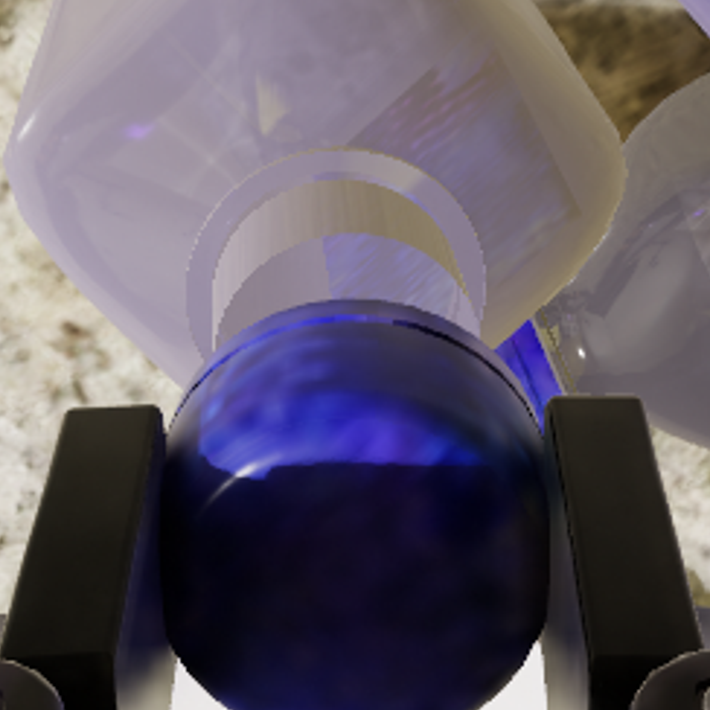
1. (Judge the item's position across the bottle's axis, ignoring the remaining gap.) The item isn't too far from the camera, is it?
No, it isn't.
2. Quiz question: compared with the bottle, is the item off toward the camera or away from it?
Toward it
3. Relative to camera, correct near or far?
Far
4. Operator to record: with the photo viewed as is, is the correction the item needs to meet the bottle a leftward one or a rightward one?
Rightward
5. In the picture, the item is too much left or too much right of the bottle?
Too much left
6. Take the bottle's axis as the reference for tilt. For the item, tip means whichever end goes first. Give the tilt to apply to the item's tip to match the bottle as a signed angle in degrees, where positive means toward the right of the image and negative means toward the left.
-5°
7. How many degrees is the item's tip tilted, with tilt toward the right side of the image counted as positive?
5°
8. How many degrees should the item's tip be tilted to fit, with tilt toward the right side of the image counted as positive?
-5°
